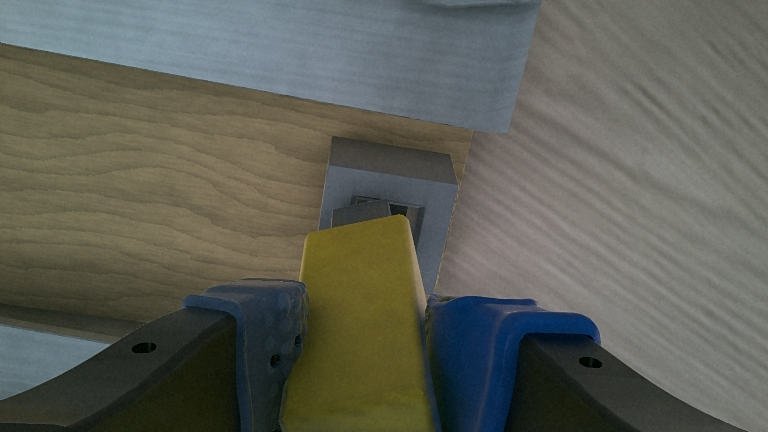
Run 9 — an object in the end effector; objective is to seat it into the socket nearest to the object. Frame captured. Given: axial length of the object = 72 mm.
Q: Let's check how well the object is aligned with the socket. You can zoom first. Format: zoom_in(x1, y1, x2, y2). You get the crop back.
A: zoom_in(240, 100, 500, 360)
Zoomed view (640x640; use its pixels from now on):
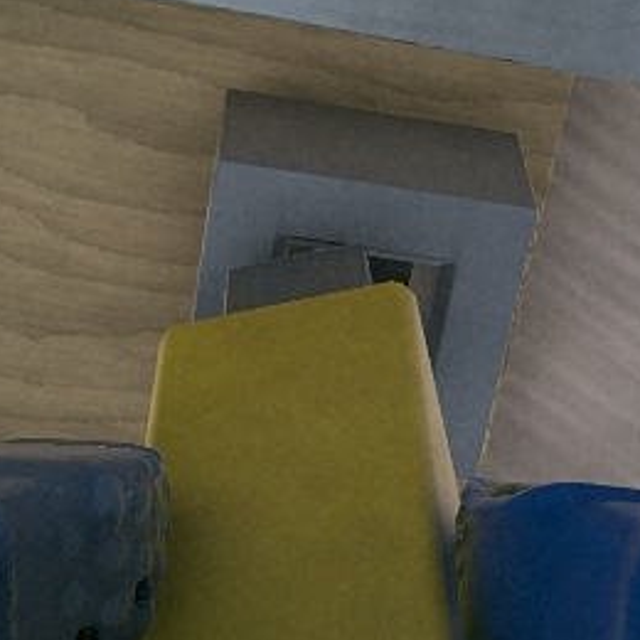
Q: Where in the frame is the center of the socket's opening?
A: (351, 328)
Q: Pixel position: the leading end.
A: (309, 303)
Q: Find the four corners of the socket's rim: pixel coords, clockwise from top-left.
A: (280, 239), (451, 265), (419, 413), (254, 390)
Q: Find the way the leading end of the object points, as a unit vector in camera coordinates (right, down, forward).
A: [-0.03, -0.43, 0.90]
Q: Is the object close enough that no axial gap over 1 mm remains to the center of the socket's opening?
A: Yes
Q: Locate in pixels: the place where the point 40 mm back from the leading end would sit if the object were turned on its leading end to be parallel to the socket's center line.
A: (309, 559)
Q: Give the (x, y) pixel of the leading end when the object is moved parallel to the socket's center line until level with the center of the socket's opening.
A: (309, 300)
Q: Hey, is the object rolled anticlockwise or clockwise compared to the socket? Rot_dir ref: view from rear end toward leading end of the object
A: Anticlockwise
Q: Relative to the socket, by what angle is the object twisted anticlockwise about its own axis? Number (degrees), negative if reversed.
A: 21.8
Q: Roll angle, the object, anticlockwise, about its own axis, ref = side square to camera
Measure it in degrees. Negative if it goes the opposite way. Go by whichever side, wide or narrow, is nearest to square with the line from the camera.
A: 12.0
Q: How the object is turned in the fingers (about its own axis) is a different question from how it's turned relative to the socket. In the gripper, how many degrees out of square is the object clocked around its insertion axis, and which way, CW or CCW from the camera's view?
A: 14.5° CCW
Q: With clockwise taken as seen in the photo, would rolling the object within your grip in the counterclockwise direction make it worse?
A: Yes
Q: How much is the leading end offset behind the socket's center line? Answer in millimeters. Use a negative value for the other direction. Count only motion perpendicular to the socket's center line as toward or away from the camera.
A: -3
